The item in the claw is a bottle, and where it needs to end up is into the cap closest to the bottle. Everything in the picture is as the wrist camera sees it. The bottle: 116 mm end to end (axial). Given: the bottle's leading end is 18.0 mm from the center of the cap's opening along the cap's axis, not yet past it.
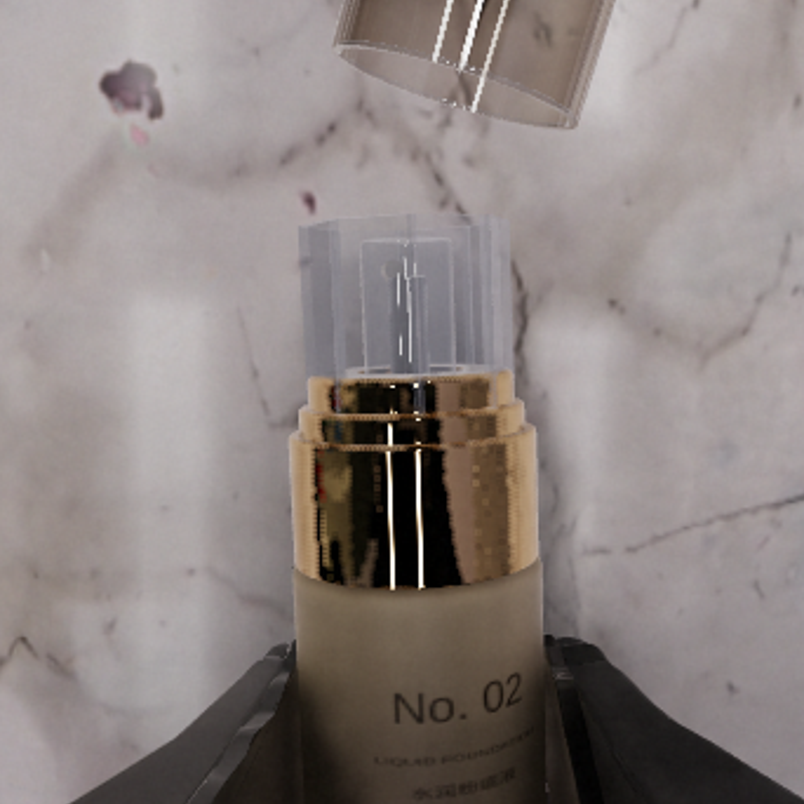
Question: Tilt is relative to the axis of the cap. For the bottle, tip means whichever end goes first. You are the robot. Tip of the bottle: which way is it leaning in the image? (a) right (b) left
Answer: b
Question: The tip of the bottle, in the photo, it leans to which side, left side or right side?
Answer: left
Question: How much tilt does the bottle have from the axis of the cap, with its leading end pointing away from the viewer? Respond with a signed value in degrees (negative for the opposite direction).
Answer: 4
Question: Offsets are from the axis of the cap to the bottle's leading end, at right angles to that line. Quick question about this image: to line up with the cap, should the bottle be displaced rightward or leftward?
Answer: It should be displaced rightward.
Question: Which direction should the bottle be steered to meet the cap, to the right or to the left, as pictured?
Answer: It should be steered to the right.
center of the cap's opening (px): (454, 90)
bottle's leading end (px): (404, 222)
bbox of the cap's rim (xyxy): [339, 48, 569, 127]
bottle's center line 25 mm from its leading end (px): (411, 409)
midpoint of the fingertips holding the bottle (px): (420, 636)
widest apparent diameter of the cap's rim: 241 px
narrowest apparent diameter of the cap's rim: 36 px
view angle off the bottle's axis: 85 degrees
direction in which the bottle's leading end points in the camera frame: [-0.03, -0.99, -0.11]
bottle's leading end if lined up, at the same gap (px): (416, 226)
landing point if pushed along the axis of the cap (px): (442, 86)
